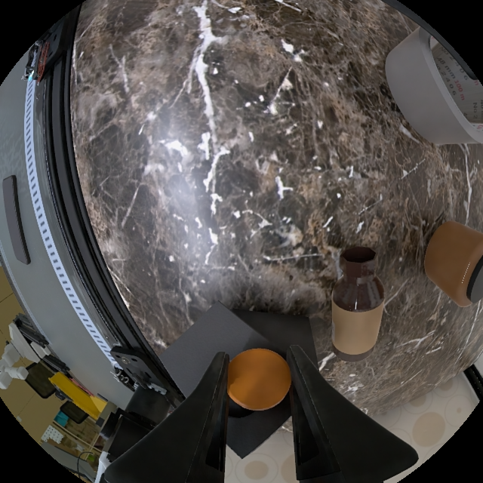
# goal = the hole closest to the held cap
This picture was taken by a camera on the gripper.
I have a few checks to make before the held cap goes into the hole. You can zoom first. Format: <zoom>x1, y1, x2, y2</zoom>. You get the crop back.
<zoom>150, 250, 350, 450</zoom>
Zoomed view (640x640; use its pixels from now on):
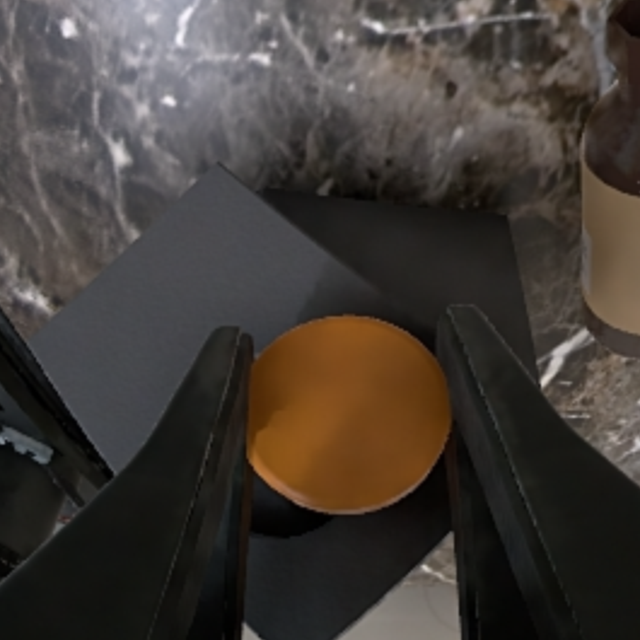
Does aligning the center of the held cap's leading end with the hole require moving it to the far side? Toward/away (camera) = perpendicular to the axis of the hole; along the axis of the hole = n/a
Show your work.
Leading end at (346, 424), hole at (268, 444)
Gap along the axis ≈ 3.6 mm
Pushed straight in, it lands at (351, 426)
Its miss has a component of 70.5 px to the near side
Scale that way ≈ 5.39 px/mm
Offset = 70.5 / 5.39 = 13.1 mm
Answer: yes
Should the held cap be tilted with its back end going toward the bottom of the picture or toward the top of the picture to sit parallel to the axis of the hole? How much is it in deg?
8 deg down
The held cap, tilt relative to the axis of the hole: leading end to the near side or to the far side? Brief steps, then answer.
Leading end at (346, 424)
10 mm back along its center line: (344, 412)
If it were straight, that would be at (331, 417)
The difference has a component of 9.4 px to the near side
At about 6.14 px/mm, that's 9.4 / 6.14 = 1.5 mm
Its back end leans asin(1.5 / 10) = 9° that way, so its leading end points to the far side
Answer: far side
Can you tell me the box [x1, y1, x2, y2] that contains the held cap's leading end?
[249, 339, 444, 514]
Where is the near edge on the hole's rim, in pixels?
(365, 476)
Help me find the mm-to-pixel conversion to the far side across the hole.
5.2
